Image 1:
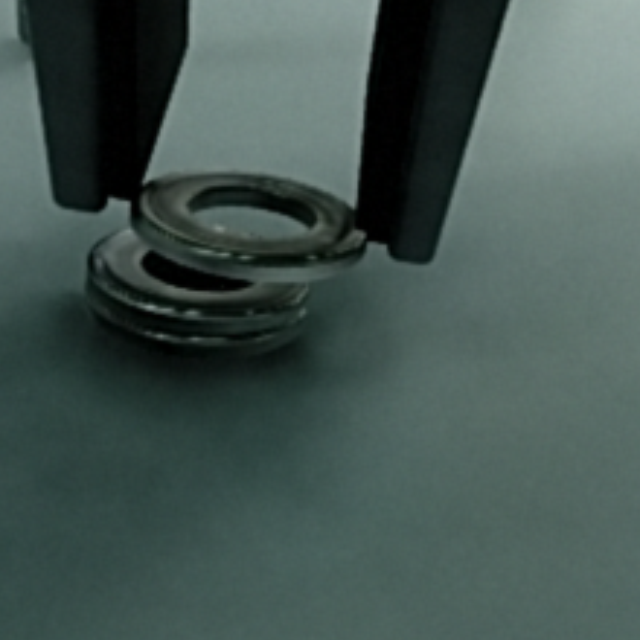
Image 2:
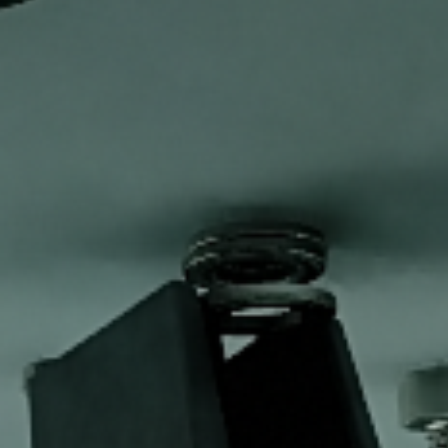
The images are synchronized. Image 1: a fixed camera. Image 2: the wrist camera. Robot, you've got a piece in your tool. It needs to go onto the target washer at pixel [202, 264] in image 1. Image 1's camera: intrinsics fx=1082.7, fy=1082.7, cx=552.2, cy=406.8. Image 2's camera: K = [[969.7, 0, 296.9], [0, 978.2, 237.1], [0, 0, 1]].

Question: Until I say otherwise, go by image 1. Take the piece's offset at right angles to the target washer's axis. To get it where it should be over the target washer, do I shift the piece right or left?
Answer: left
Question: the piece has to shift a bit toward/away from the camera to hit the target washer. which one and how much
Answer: away, 5.0 mm
